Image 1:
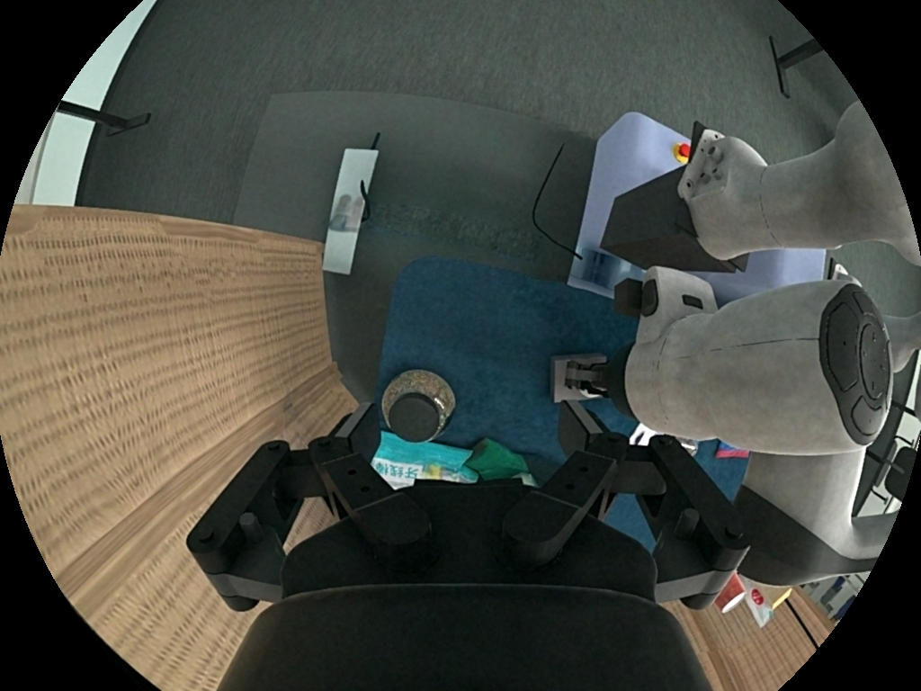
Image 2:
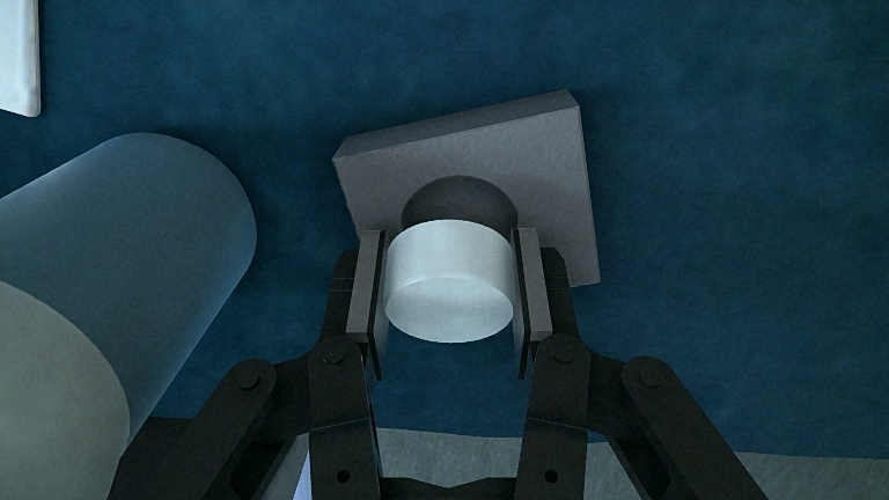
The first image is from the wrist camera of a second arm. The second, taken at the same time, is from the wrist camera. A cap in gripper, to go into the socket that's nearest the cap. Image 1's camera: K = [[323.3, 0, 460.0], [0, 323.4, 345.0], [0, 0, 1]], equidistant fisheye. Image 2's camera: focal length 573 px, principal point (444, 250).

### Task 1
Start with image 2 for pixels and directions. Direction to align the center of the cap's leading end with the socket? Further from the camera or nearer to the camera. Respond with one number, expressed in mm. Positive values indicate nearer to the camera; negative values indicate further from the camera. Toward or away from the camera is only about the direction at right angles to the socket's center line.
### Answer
-0.6
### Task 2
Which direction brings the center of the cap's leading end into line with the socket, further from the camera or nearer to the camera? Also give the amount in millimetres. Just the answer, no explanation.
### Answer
further, 0.6 mm
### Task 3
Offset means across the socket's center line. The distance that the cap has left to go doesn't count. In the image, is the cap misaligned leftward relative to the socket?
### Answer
Yes
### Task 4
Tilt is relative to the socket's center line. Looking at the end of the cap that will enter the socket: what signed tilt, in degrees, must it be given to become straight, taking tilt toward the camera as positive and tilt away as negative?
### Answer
-26°
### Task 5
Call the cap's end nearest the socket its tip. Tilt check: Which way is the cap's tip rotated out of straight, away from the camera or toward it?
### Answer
The tip is rotated 26° toward the camera.
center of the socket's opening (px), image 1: (584, 378)
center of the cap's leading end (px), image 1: (590, 383)
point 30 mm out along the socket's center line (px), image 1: (591, 385)
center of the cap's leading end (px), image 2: (450, 259)
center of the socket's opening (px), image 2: (459, 233)
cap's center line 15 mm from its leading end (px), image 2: (449, 304)
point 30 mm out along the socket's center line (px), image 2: (458, 281)
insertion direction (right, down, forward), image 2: [0.03, -0.46, 0.89]
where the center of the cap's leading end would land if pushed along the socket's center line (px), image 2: (451, 231)
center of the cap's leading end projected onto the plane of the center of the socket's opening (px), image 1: (585, 378)
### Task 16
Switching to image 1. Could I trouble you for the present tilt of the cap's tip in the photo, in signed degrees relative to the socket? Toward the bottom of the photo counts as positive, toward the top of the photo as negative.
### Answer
+26°
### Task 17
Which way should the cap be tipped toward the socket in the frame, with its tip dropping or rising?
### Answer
rising
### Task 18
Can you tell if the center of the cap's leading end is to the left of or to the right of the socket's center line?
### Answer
right
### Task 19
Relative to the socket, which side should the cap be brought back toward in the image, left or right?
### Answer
Left
